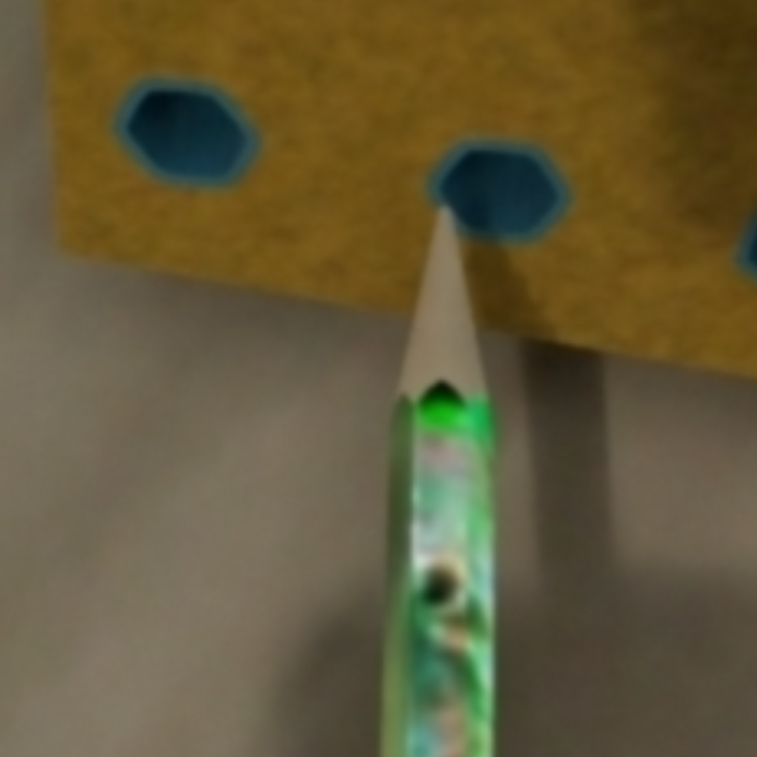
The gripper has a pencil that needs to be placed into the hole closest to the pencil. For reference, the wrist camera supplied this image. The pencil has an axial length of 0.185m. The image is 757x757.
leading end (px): [444, 211]
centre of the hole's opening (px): [499, 192]
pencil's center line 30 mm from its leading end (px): [440, 550]
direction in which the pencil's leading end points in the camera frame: [0.00, -0.92, 0.39]
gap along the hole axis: 6.4 mm
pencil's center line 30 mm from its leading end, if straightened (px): [399, 532]
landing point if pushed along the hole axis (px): [453, 149]
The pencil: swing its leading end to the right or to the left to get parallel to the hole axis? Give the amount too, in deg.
right, 6°
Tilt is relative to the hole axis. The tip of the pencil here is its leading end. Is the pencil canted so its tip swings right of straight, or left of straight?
Left
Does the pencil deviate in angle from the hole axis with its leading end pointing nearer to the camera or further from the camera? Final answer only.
nearer
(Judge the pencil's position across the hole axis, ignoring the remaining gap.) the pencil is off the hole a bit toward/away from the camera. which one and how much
toward, 3.9 mm
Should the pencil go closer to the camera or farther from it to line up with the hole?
Farther
